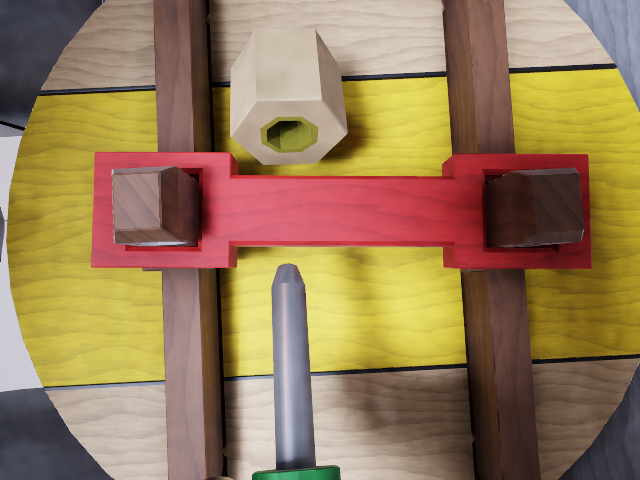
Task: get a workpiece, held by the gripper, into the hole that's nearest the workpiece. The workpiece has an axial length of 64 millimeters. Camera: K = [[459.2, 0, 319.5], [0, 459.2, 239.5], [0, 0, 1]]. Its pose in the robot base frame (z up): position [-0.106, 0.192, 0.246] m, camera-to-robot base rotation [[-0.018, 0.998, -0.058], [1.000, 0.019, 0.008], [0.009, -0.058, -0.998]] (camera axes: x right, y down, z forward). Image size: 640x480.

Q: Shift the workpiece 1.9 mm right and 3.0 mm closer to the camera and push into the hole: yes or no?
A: Yes. It's already straight, so go ahead.
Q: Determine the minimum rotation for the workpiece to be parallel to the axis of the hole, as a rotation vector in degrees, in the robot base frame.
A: [0, 0, 0]
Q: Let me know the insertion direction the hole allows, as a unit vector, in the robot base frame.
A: [-0.93, -0.09, -0.36]
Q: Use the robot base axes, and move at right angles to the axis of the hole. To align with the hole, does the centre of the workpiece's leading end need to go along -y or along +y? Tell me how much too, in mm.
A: +y, 2.0 mm
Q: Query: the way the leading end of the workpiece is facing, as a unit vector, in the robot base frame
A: [-0.93, -0.08, -0.36]
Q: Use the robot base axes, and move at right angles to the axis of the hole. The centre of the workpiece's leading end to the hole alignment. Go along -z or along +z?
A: +z
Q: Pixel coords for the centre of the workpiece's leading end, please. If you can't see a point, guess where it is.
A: [287, 266]
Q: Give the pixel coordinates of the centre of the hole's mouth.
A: [289, 135]
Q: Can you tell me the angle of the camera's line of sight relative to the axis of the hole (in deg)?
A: 52 degrees
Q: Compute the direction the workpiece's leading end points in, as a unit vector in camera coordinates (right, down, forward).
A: [-0.07, -0.91, 0.41]
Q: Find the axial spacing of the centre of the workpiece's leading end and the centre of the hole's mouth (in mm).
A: 31.7 mm
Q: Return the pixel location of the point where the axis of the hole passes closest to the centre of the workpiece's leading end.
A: [296, 260]
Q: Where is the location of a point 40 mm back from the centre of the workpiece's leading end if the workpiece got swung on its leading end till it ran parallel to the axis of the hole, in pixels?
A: [297, 478]
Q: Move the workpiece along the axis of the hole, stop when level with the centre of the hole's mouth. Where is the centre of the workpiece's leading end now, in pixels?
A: [281, 143]
